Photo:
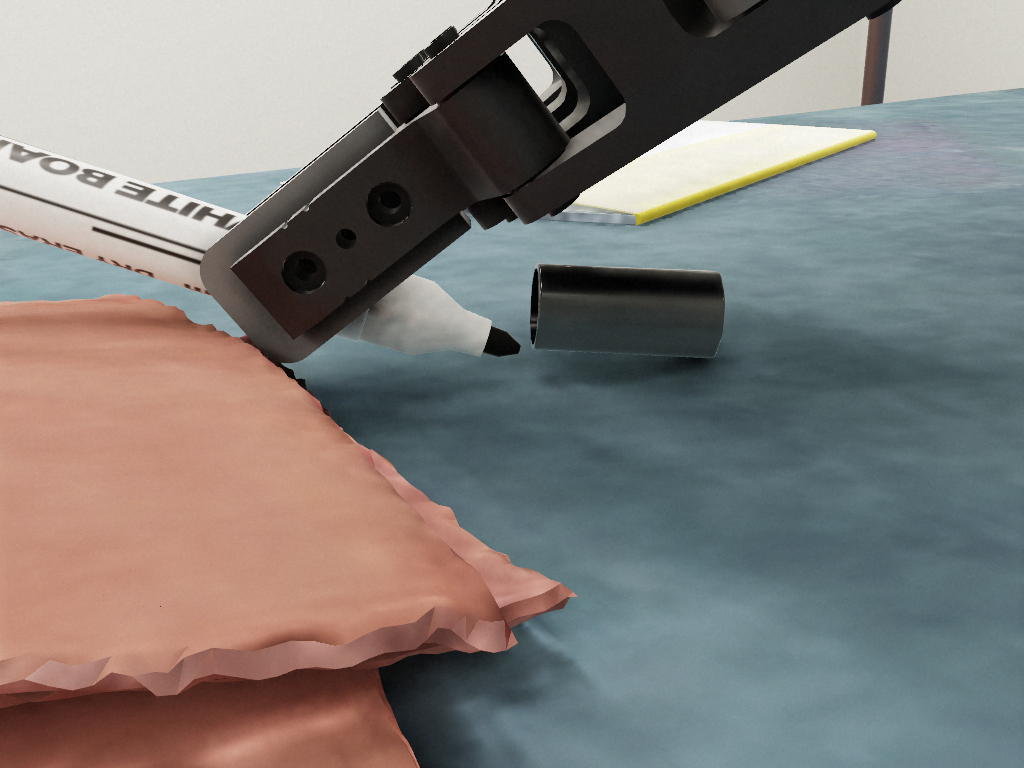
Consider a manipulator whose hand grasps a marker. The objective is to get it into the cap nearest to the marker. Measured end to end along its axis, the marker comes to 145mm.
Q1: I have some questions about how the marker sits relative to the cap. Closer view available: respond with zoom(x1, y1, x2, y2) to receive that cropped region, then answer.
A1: zoom(330, 210, 590, 470)
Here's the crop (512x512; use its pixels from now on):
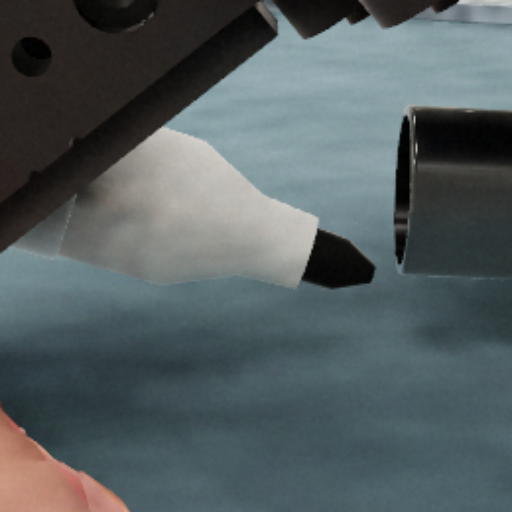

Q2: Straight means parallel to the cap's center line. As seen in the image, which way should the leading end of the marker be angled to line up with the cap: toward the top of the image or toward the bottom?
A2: top

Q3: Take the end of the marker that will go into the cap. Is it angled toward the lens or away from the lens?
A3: Away from the lens

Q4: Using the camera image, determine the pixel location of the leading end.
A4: x=372, y=274

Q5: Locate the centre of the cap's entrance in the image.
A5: x=402, y=190

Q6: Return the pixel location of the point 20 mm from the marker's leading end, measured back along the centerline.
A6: x=149, y=202

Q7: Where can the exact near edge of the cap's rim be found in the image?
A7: x=410, y=188

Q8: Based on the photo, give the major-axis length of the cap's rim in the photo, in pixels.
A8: 150 px

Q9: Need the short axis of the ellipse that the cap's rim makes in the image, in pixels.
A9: 15 px

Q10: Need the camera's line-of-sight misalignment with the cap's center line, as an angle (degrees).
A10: 84.3°

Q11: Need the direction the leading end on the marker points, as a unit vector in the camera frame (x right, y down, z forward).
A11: [0.94, 0.30, 0.14]

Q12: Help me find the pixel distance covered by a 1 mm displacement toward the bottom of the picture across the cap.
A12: 11.6

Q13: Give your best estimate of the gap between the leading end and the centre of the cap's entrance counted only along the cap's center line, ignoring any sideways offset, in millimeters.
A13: 2.5 mm

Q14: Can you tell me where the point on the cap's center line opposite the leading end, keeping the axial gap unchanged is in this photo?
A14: x=374, y=188

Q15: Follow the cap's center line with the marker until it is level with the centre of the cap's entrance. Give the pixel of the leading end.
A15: x=401, y=275

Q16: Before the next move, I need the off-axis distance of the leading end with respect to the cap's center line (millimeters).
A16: 7.7 mm
